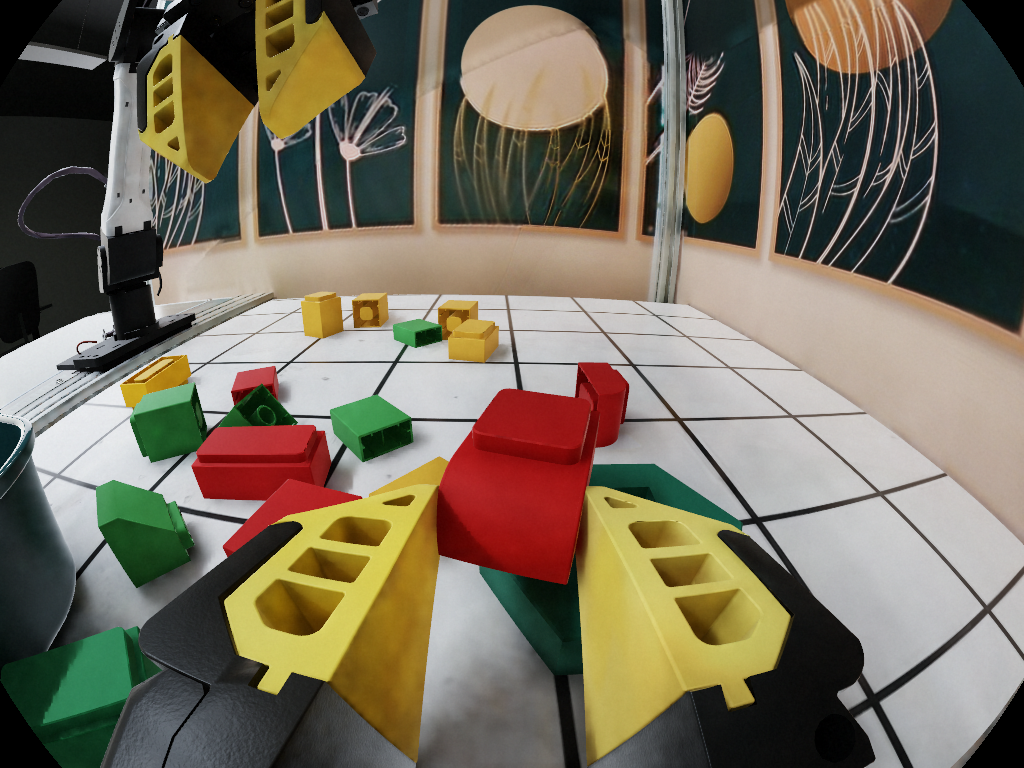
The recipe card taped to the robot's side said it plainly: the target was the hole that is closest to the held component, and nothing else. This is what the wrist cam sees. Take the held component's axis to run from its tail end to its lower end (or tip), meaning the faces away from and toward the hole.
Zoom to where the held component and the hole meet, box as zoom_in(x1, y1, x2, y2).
zoom_in(200, 138, 830, 768)
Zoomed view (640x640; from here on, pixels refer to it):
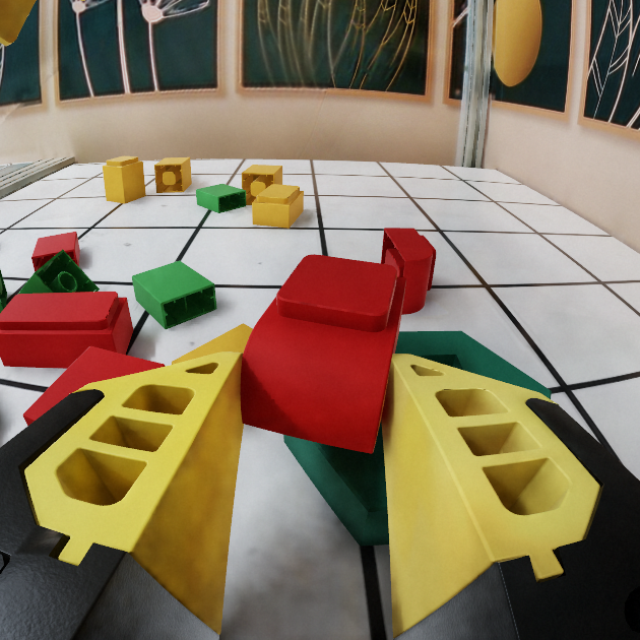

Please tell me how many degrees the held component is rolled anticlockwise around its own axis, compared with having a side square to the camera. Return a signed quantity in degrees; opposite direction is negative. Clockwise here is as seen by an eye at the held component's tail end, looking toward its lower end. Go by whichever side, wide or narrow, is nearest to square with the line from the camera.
-12

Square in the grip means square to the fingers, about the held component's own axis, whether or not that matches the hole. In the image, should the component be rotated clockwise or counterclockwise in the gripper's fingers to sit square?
counterclockwise

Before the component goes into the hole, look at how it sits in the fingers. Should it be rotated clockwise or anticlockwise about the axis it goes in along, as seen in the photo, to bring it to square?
It should be rotated anticlockwise.

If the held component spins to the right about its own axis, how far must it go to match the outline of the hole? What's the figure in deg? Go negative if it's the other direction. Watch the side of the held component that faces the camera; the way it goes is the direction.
+16

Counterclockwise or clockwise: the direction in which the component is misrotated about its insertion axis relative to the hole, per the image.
clockwise

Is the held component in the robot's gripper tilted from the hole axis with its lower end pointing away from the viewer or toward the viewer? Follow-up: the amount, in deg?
Away, 1°

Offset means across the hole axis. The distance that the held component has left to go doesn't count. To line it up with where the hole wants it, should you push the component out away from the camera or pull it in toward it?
Push out

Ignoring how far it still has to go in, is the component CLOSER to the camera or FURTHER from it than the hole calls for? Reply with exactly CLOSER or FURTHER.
CLOSER
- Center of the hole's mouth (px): [429, 399]
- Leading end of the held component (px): [329, 373]
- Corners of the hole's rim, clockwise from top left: [372, 355], [456, 354], [497, 450], [389, 459]
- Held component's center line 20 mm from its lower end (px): [332, 310]
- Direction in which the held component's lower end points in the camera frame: [-0.02, 0.91, 0.41]
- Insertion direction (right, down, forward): [-0.03, 0.92, 0.39]
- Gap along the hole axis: 22.1 mm
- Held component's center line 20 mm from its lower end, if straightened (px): [333, 309]
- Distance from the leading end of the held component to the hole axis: 36.3 mm
